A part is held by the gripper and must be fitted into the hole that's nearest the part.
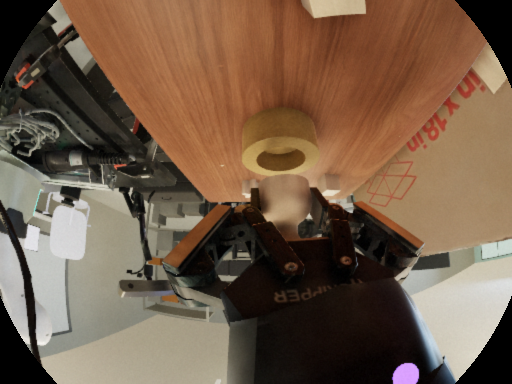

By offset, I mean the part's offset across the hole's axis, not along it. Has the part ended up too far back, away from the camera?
No

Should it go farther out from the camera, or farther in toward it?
Farther out from the camera, 12.4 mm.

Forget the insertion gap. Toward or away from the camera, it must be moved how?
Away from the camera
